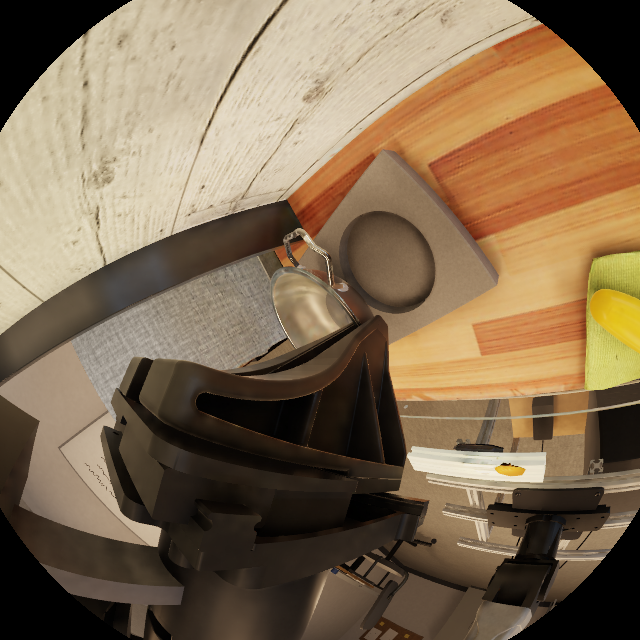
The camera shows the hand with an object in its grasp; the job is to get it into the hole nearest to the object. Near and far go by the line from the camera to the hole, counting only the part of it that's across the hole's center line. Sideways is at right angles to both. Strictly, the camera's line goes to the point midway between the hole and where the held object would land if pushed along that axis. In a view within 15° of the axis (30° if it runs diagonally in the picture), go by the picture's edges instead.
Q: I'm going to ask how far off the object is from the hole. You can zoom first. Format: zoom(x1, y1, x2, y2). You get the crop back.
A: zoom(240, 170, 470, 400)
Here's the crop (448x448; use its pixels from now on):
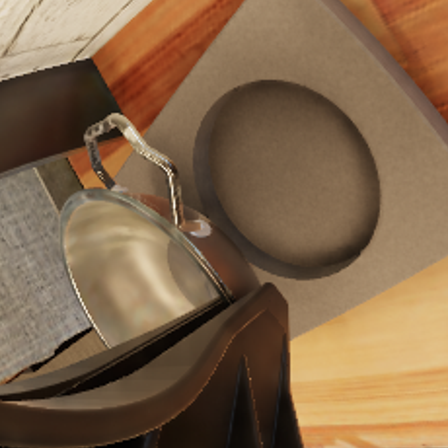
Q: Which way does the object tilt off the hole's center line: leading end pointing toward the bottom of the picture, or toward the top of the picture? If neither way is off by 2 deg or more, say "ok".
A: ok
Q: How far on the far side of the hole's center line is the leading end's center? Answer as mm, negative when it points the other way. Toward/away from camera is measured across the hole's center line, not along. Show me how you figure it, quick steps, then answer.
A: Leading end at (205, 277), hole at (278, 185)
Gap along the axis ≈ 32.5 mm
Pushed straight in, it lands at (250, 241)
Its miss has a component of 56.4 px to the far side
Scale that way ≈ 2.02 px/mm
Offset = 56.4 / 2.02 = 27.9 mm
So: +27.9
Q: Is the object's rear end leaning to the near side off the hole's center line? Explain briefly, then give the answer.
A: If it were straight, the object would be seen about 47° from end-on
It's seen about 57° from end-on
Its rear end leans 57 - 47 = 10° to the far side, so its leading end points to the near side
So: No
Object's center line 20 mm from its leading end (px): (166, 307)
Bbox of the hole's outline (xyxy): [193, 79, 380, 279]
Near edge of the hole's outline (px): (355, 125)
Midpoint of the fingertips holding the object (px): (261, 293)
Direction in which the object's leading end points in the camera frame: [0.71, -0.53, 0.47]
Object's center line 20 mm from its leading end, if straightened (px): (171, 304)
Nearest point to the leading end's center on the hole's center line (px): (233, 217)
